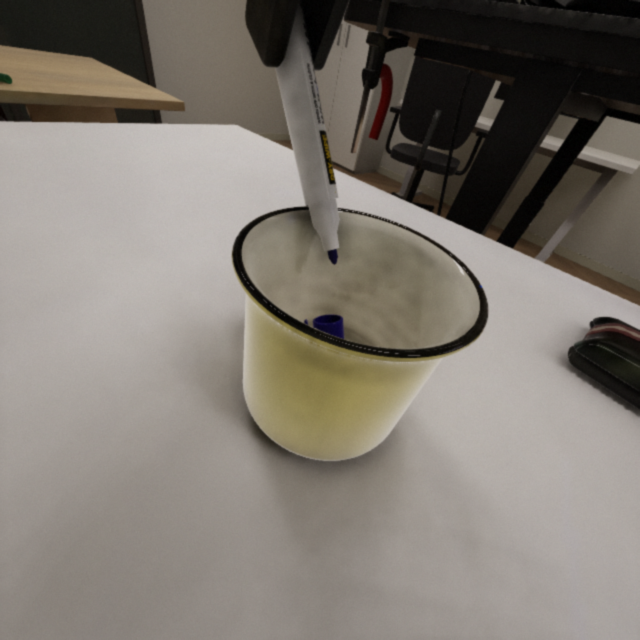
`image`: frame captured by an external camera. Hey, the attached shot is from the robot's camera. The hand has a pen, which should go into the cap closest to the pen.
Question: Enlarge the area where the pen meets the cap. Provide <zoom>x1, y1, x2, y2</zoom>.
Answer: <zoom>280, 200, 440, 360</zoom>
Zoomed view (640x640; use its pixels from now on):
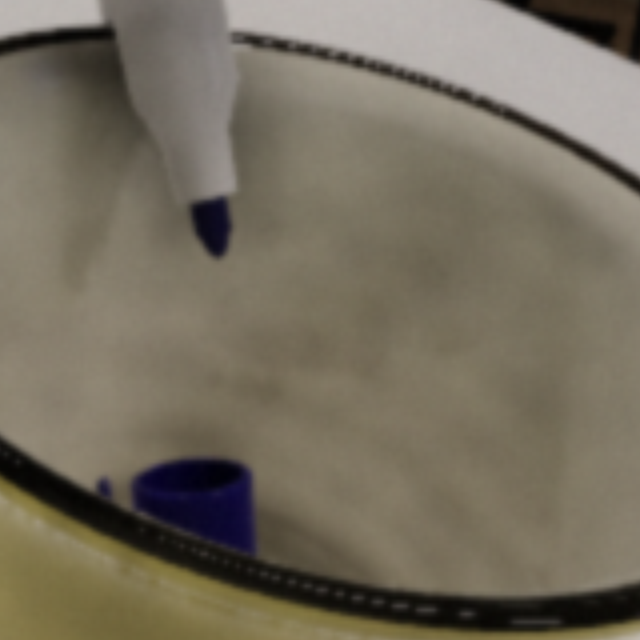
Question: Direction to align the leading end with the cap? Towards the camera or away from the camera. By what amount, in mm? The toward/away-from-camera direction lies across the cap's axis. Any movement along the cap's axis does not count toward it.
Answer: 0.5 mm towards
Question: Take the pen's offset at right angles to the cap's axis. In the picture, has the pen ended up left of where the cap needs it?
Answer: No
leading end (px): (219, 258)
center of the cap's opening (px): (191, 476)
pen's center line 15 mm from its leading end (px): (193, 131)
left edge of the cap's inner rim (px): (139, 480)
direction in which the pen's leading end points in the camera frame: [0.22, 0.92, 0.33]
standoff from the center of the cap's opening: 26.9 mm
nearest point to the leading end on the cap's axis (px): (172, 263)
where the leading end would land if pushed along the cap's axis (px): (235, 471)
